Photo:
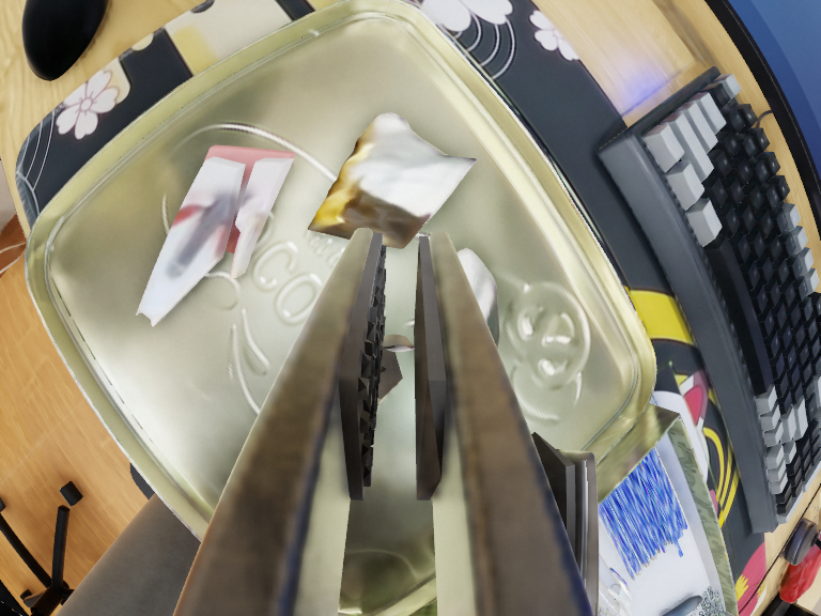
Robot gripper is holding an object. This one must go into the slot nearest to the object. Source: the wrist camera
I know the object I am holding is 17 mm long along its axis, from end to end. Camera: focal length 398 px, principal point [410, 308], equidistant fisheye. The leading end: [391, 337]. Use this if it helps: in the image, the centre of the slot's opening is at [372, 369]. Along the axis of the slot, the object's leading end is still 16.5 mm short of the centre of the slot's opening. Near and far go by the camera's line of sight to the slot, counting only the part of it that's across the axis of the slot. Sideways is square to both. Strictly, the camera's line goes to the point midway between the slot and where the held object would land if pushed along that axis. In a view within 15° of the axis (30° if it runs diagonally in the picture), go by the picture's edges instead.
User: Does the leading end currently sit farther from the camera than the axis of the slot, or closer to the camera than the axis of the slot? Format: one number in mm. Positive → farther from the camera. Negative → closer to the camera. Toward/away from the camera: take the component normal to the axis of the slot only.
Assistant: 4.0
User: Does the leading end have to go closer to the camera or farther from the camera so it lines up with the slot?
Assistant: closer
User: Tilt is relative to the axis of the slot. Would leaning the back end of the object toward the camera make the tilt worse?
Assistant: Yes
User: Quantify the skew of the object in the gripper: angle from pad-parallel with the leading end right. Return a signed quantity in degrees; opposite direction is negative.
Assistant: -8
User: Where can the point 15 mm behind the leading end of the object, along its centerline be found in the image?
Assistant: [399, 347]
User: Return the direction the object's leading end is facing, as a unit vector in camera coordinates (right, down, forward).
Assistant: [-0.16, -0.07, 0.98]
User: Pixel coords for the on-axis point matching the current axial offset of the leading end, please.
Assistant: [383, 350]
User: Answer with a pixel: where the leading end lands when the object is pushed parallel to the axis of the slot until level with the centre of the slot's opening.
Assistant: [379, 358]
